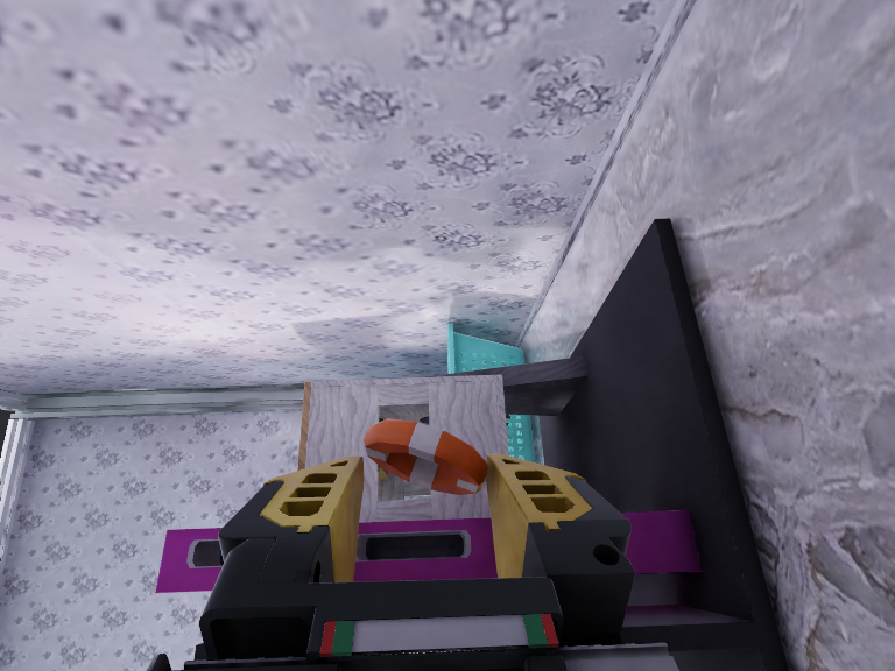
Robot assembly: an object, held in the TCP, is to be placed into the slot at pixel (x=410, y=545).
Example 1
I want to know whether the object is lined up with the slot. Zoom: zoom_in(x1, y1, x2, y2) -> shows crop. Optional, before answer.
zoom_in(290, 330, 540, 580)
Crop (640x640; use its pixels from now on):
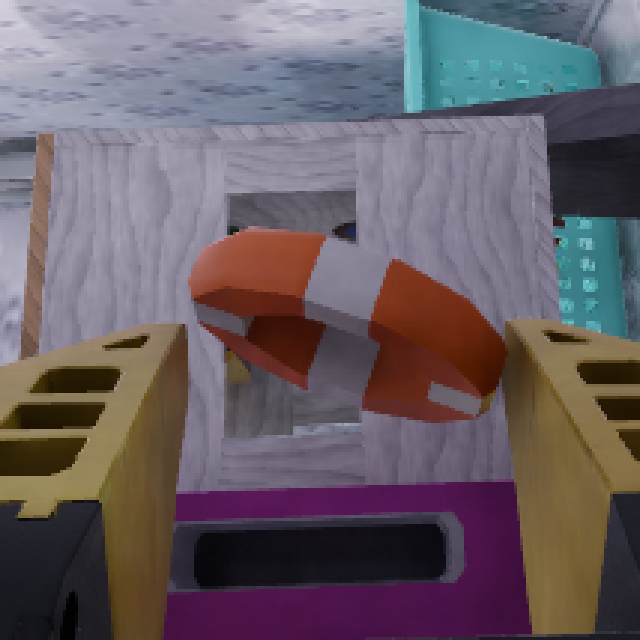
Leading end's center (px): (344, 375)
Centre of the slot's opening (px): (309, 552)
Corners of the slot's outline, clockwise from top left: (170, 525), (447, 514), (450, 579), (167, 590)
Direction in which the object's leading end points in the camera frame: [-0.05, 0.53, 0.85]
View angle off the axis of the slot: 4°
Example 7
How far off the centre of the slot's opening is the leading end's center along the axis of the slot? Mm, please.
Hard to tell from nearly end-on: probably 2 to 27 mm. A look from the side would settle it.
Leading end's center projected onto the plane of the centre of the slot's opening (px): (350, 395)
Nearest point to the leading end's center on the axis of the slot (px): (298, 547)
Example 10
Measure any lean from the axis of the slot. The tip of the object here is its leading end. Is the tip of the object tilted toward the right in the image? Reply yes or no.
no
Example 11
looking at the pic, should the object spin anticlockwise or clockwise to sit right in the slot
anticlockwise
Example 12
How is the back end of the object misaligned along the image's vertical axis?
Tilted up
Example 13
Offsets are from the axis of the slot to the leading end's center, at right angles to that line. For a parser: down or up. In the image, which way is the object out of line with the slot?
up
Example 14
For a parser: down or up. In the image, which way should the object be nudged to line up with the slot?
down
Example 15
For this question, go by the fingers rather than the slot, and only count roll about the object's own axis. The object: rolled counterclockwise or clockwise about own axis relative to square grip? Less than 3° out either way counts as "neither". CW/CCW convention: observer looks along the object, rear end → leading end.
Clockwise
